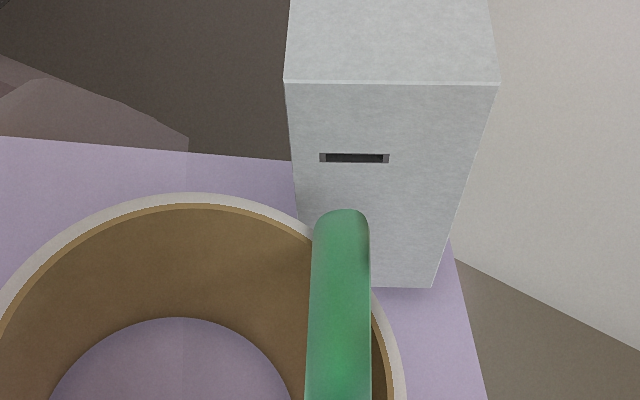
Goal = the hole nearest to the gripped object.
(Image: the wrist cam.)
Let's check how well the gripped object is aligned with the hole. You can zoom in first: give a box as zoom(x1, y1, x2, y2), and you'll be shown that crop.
zoom(180, 20, 560, 400)
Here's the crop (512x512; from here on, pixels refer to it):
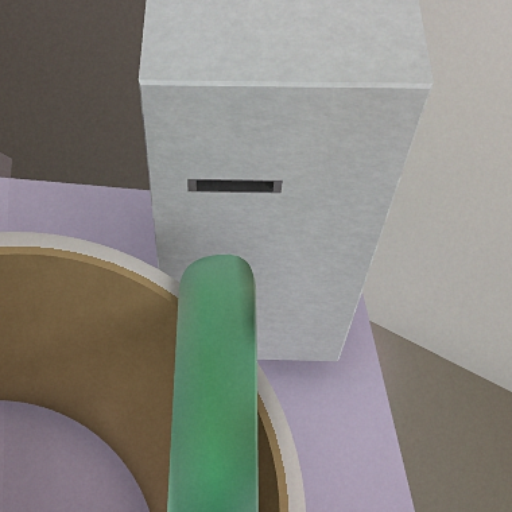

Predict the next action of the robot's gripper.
Turn the gripped object 14 degrees clockwise, as seen from its tail end. Shift the gripped object 2.8 mm to the right. Then push it straight in.

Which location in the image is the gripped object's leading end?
(218, 257)

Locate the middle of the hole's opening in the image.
(234, 186)

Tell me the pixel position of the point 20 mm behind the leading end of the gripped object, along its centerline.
(215, 364)

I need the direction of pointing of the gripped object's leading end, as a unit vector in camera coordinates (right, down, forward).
[0.04, -0.84, 0.54]

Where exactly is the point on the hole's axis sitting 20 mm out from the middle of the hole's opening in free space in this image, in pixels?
(234, 279)

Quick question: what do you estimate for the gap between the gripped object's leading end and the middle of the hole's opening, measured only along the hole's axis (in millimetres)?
15.9

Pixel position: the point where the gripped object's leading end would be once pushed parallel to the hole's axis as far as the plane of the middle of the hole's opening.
(219, 184)
